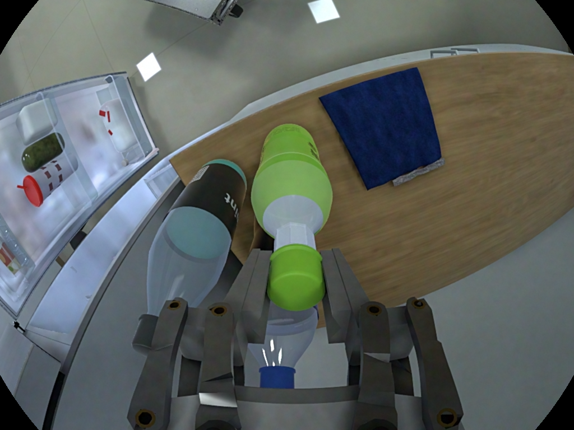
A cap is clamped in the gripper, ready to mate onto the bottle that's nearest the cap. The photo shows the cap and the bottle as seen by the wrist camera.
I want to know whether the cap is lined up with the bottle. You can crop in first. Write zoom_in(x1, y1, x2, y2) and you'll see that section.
zoom_in(240, 210, 360, 330)
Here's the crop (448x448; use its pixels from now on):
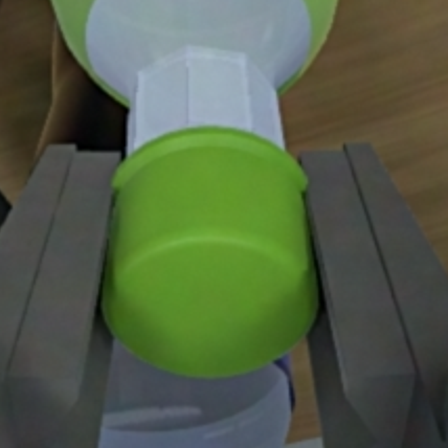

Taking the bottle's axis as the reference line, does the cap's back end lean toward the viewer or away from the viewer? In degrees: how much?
10 degrees toward

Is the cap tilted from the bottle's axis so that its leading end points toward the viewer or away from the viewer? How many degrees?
10 degrees away

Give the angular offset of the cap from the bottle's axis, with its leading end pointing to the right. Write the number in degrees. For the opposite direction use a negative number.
1

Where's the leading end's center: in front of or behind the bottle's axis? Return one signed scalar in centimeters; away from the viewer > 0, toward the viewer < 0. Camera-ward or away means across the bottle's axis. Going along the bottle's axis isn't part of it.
-0.05

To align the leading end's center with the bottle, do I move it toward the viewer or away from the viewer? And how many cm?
0.05 cm away

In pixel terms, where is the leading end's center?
[209, 213]

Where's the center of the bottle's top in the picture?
[205, 179]

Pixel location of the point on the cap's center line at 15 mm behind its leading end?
[209, 278]

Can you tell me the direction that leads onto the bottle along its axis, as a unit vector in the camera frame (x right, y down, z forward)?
[-0.01, -0.58, 0.82]

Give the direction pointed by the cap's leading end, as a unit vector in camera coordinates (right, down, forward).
[0.02, -0.43, 0.90]

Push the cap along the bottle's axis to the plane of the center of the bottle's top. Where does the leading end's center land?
[207, 177]
